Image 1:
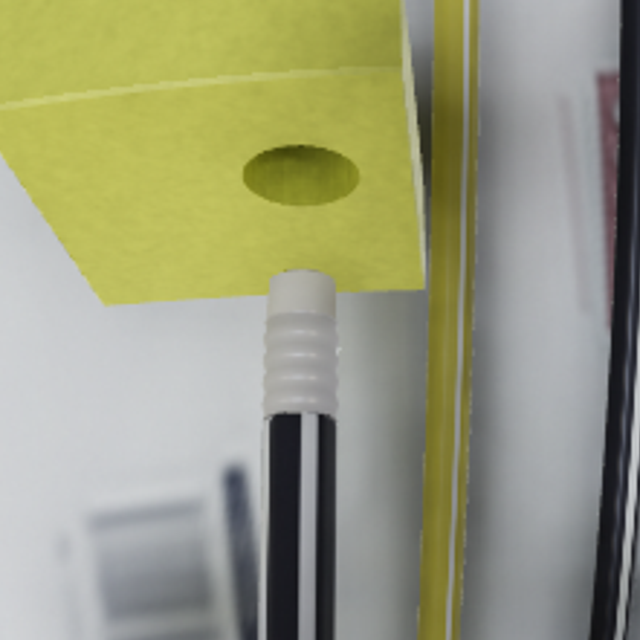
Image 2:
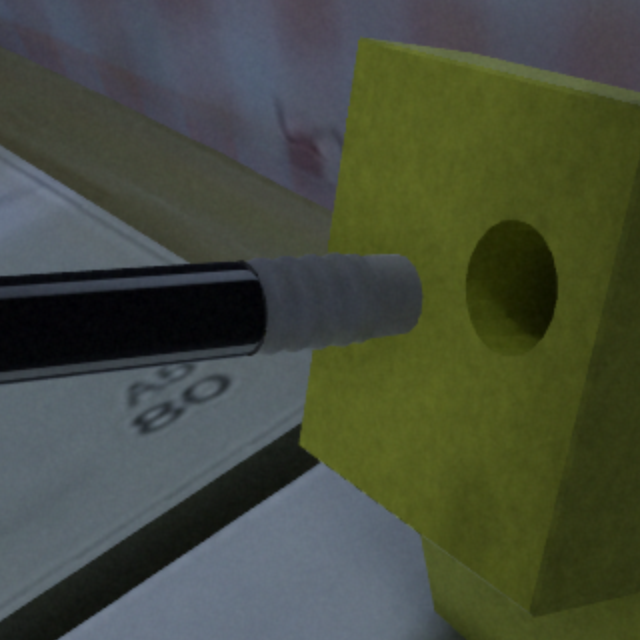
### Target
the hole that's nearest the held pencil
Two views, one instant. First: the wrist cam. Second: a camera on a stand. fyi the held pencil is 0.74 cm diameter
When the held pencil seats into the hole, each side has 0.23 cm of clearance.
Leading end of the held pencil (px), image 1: [302, 278]
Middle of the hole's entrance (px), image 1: [301, 176]
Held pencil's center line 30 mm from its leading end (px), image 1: [298, 573]
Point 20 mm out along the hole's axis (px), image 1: [297, 349]
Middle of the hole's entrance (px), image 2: [509, 288]
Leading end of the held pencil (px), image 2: [404, 294]
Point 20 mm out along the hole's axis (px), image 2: [322, 290]
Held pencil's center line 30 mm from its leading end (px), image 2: [54, 326]
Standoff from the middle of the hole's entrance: 12 mm
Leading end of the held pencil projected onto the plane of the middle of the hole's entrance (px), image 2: [511, 292]
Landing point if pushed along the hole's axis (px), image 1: [304, 178]

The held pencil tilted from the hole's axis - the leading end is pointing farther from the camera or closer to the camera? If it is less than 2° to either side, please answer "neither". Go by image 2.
neither

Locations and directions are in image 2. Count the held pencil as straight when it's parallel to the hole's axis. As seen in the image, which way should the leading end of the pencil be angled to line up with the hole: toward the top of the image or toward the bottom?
bottom

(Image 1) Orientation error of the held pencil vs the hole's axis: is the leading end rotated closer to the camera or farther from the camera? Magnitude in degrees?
Closer, 4°
